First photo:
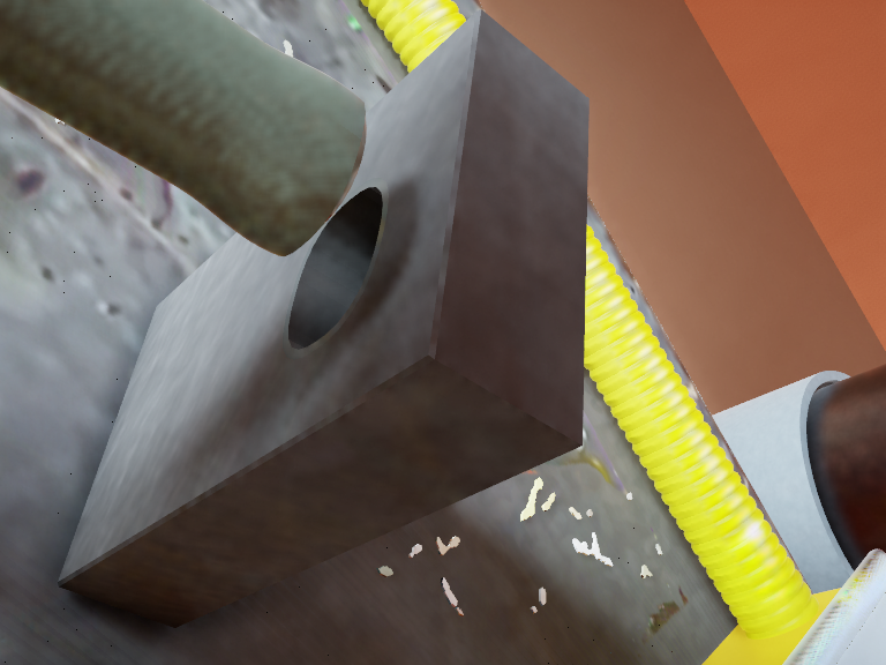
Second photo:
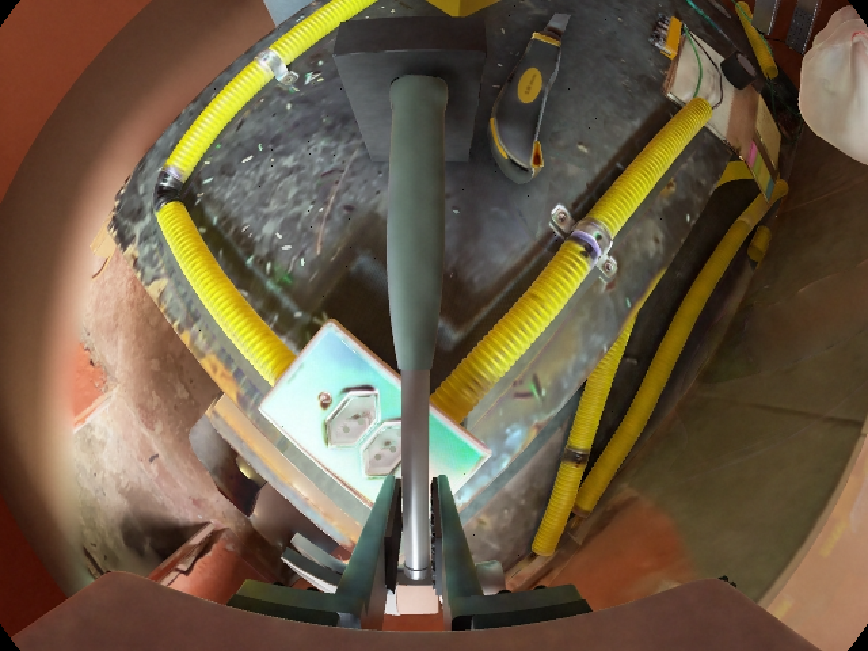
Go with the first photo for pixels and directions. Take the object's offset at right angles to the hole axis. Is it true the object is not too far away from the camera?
Yes

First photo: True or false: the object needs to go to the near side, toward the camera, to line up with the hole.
False

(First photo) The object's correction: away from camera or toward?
Away from the camera.

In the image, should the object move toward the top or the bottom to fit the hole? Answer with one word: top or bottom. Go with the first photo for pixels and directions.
bottom

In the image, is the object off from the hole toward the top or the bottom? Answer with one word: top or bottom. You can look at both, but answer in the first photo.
top

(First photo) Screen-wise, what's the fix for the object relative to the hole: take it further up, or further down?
Take it further down on the screen.
